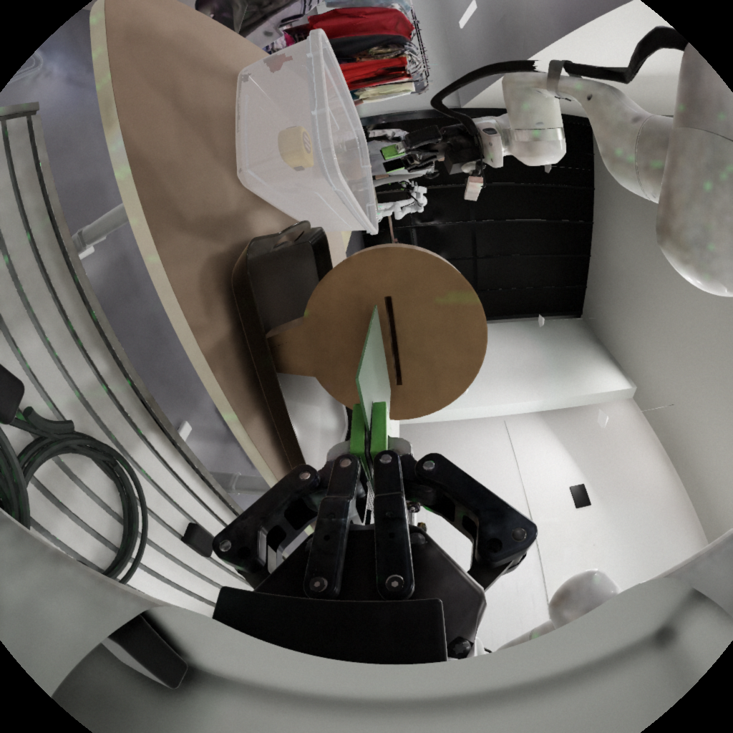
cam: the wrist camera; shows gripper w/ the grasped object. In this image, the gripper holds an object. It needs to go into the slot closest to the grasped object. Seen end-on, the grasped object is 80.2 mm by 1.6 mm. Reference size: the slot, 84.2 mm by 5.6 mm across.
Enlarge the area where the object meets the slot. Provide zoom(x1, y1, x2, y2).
zoom(280, 290, 470, 480)
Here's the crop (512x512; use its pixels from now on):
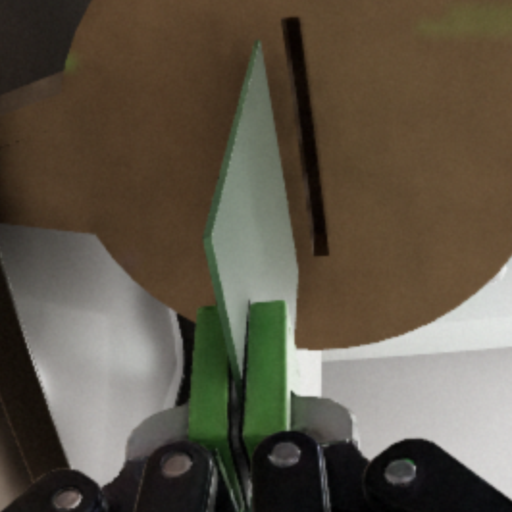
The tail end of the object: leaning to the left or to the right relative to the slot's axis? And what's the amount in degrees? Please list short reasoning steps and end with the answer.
Leading end at [278, 161]
50 mm back along its center line: [268, 240]
If it were straight, that would be at [265, 239]
The difference has a component of 3.5 px to the right
At about 3.85 px/mm, that's 3.5 / 3.85 = 0.9 mm
Its tail end leans asin(0.9 / 50) = 1° that way, so its leading end points to the left
Answer: Right, 1°
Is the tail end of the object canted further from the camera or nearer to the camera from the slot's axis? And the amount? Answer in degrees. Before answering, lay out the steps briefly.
Leading end at [278, 161]
50 mm back along its center line: [268, 240]
If it were straight, that would be at [265, 239]
The difference has a component of 0.1 px nearer to the camera
At about 3.35 px/mm, that's 0.1 / 3.35 = 0.0 mm
Its tail end leans asin(0.0 / 50) = 0° that way
Answer: 0°
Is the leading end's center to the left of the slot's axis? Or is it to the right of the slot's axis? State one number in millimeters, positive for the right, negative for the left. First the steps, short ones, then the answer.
Leading end at [278, 161], slot at [306, 143]
Gap along the axis ≈ 11.0 mm
Pushed straight in, it lands at [280, 148]
Its miss has a component of 25.7 px to the left
Scale that way ≈ 3.09 px/mm
Offset = 25.7 / 3.09 = 8.3 mm
Answer: -8.3
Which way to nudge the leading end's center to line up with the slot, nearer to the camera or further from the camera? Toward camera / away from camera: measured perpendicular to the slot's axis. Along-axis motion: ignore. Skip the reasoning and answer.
Nearer
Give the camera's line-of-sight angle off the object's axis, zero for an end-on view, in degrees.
24°
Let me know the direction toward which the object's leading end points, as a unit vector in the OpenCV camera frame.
[0.10, -0.45, 0.89]
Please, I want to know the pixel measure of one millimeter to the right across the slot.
3.1
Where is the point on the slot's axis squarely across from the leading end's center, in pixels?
[305, 157]
